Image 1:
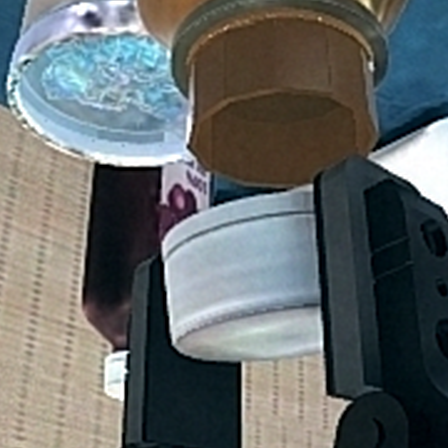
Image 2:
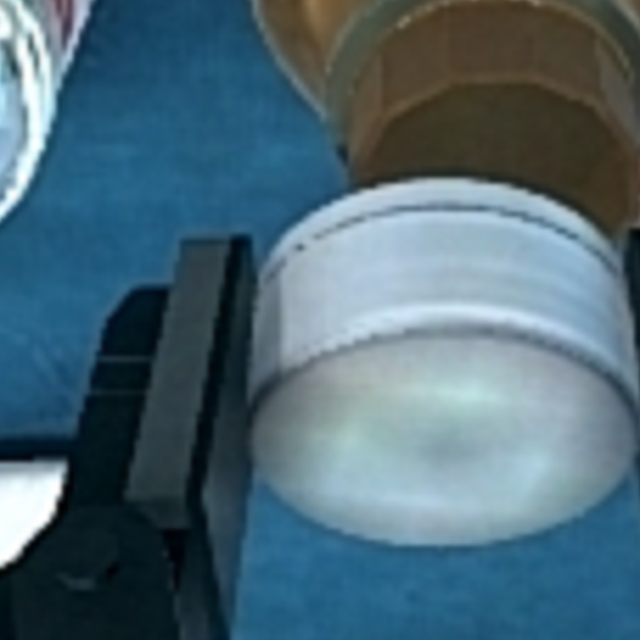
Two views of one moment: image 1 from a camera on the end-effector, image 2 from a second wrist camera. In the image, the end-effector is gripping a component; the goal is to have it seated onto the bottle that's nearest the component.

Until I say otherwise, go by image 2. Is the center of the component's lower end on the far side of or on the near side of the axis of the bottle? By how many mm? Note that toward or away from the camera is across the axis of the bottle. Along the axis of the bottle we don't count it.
Far side, 4 mm

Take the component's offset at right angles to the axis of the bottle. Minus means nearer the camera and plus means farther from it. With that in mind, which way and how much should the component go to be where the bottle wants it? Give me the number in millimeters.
-4 mm

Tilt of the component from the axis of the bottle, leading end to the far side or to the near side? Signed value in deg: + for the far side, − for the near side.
-7

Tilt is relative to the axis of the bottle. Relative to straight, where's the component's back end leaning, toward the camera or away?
It's leaning away from the camera.

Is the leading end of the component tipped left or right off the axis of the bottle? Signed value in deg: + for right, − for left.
0

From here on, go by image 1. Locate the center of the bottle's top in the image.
x=283, y=142

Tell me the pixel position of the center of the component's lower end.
x=275, y=236

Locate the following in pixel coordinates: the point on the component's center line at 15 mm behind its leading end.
x=286, y=316

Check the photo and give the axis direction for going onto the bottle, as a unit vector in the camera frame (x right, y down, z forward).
[-0.01, -0.84, 0.54]

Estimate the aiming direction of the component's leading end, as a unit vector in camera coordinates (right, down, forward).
[-0.11, -0.88, 0.47]

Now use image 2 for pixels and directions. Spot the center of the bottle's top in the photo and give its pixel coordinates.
x=497, y=191

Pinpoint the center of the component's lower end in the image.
x=442, y=306

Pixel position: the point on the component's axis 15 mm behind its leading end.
x=444, y=419

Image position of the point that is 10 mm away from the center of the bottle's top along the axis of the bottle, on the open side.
x=500, y=247

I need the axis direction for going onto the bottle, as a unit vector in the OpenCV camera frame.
[-0.01, -0.61, 0.79]

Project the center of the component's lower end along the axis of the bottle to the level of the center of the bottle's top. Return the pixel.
x=442, y=217

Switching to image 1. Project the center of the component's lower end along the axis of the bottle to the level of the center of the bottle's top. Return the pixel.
x=273, y=163

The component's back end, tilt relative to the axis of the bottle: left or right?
Right

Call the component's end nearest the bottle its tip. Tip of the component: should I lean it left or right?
Right.

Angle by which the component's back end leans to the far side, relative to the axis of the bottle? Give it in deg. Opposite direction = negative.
5

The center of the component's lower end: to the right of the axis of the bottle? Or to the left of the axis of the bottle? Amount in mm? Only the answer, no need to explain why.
Left, 2 mm

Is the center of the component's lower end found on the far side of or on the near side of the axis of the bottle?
Far side

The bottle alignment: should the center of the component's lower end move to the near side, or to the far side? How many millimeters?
Near side, 7 mm
